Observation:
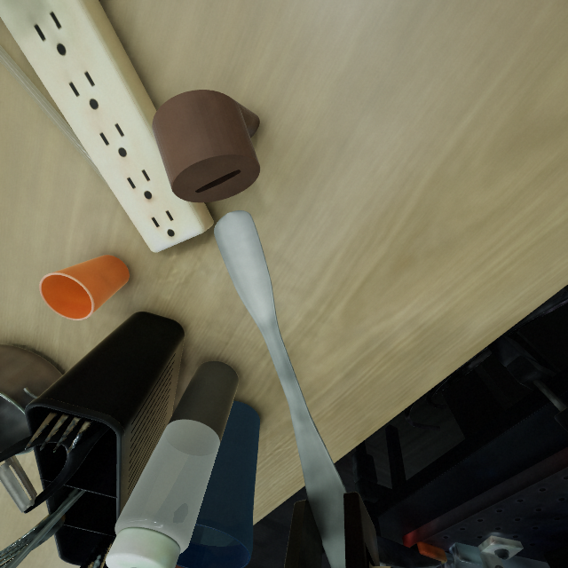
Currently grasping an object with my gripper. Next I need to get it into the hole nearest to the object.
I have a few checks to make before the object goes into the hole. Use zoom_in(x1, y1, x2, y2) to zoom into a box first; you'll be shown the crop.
zoom_in(100, 130, 350, 380)
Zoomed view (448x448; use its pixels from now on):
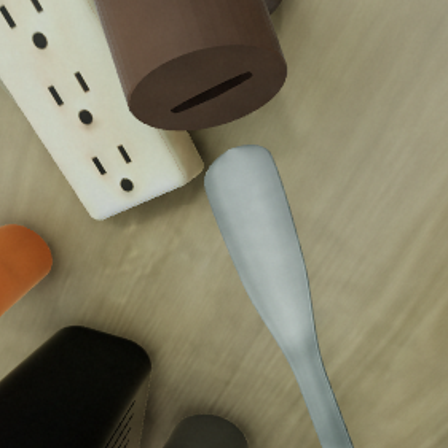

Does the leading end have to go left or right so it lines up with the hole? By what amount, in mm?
0.0 mm

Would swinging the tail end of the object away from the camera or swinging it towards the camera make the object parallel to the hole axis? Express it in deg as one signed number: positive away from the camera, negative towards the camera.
+2

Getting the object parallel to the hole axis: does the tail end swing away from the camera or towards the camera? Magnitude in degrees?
2° away

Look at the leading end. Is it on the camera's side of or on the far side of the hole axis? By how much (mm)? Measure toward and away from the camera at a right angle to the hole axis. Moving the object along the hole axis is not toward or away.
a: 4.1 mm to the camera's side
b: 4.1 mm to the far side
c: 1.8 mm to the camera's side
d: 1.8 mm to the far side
b

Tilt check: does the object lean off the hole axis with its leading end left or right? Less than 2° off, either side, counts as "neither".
neither

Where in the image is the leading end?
(230, 149)

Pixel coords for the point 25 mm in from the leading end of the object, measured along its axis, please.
(259, 230)

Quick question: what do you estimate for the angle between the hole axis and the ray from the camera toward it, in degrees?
64

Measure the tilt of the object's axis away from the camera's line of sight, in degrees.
68

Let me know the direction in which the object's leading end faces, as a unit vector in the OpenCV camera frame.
[-0.34, -0.94, 0.08]

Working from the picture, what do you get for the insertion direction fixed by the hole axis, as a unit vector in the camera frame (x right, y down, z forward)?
[-0.32, -0.95, 0.05]

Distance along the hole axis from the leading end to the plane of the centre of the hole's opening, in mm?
15.4 mm

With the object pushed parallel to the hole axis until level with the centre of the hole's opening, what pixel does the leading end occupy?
(213, 100)

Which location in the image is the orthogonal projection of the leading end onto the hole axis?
(228, 144)
